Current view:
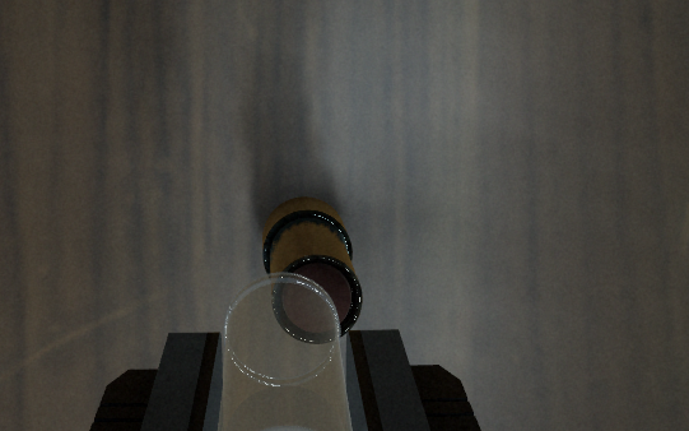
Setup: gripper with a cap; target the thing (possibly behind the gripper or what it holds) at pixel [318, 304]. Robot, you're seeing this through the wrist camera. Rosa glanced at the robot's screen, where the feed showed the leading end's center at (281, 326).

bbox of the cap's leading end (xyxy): [224, 271, 338, 379]
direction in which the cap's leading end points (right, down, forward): [-0.04, -0.21, 0.98]
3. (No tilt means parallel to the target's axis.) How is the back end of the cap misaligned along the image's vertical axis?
Tilted down
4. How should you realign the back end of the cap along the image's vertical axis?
Tilt it up
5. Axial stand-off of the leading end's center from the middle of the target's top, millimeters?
Hard to tell from nearly end-on: probably 0 to 12 mm. A side view would settle it.
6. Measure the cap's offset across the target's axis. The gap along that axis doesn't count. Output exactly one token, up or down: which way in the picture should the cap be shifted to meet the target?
up
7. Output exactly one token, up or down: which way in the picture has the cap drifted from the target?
down
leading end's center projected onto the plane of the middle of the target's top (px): (281, 318)
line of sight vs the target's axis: 13 deg
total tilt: 7 deg
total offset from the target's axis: 6.4 mm
